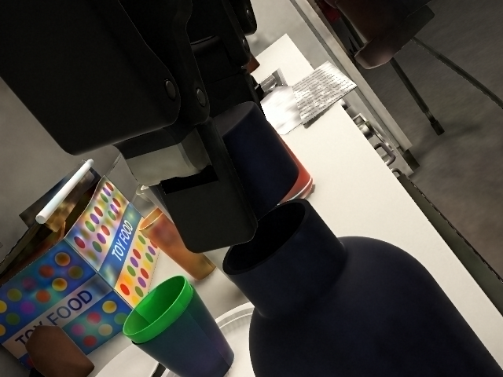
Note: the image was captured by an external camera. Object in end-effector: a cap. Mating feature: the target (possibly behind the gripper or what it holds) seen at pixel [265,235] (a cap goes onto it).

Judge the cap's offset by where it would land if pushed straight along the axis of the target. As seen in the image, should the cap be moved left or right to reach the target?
Left
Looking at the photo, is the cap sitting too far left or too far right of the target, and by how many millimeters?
Too far right, 1 mm
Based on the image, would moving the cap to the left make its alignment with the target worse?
No
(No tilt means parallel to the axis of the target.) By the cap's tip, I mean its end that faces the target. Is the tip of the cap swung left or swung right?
It's swung left.
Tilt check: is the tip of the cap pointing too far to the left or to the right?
left
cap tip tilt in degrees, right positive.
-4
